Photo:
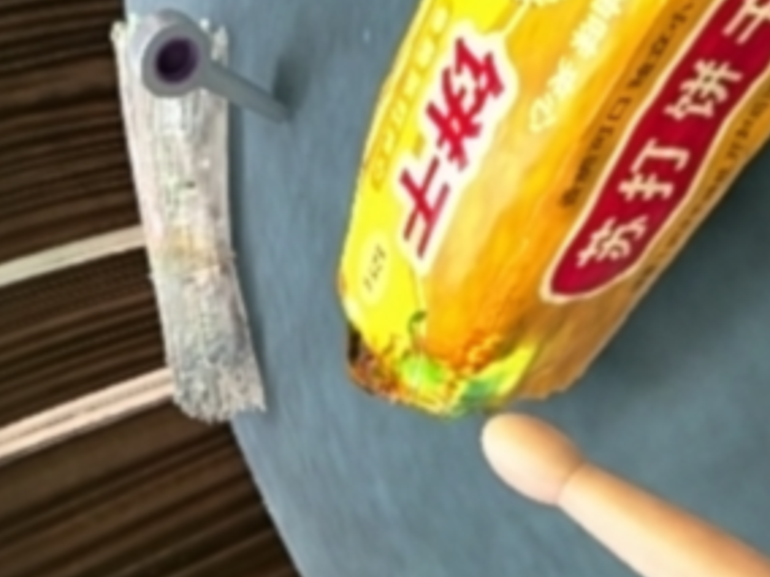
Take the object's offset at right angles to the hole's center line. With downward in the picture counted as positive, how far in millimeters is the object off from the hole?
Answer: +5 mm
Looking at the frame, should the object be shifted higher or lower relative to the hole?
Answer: Higher
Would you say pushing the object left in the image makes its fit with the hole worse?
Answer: Yes
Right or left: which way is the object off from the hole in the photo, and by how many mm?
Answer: Left, 3 mm
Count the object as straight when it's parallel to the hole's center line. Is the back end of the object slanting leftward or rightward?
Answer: It slants rightward.
